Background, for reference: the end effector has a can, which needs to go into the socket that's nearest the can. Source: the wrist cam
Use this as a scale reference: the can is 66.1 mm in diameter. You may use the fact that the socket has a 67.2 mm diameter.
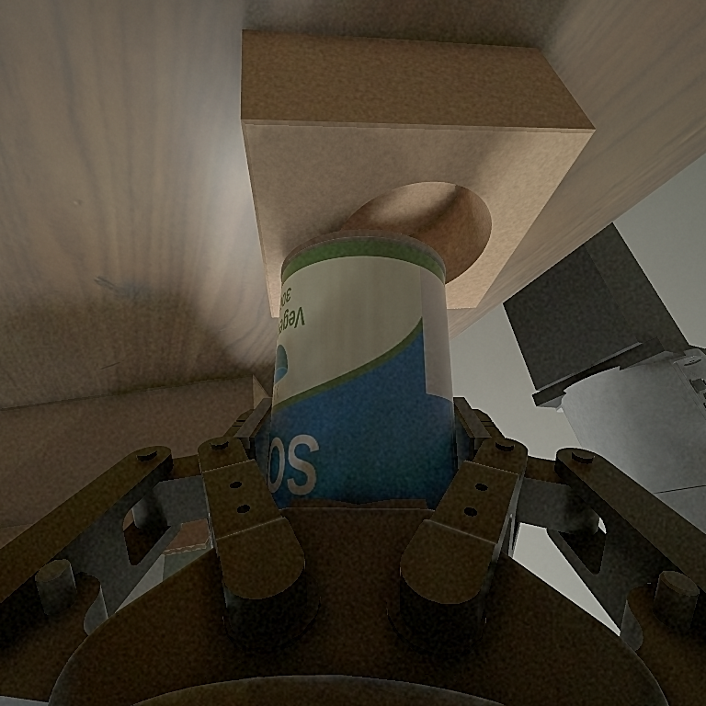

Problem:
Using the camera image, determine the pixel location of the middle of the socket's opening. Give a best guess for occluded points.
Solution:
(410, 250)
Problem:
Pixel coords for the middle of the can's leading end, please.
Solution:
(362, 278)
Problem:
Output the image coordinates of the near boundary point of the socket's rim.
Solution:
(402, 186)
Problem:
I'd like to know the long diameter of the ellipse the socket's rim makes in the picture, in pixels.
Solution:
164
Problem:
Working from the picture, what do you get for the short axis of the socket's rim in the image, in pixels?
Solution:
108
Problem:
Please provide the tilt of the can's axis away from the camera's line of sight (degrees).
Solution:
61
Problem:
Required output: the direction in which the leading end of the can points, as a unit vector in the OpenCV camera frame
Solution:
[0.01, -0.95, 0.31]
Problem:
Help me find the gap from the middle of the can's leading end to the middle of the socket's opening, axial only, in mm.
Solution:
11
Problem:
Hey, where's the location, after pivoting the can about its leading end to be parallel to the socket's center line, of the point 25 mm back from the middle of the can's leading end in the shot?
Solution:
(372, 330)
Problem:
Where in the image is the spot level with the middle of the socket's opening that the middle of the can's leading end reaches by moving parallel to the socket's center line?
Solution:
(359, 257)
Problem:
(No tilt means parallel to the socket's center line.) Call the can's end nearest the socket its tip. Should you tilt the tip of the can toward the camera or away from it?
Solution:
away
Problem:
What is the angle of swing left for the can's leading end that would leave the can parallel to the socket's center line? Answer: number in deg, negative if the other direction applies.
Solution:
10
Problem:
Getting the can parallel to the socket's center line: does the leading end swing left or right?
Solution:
Left
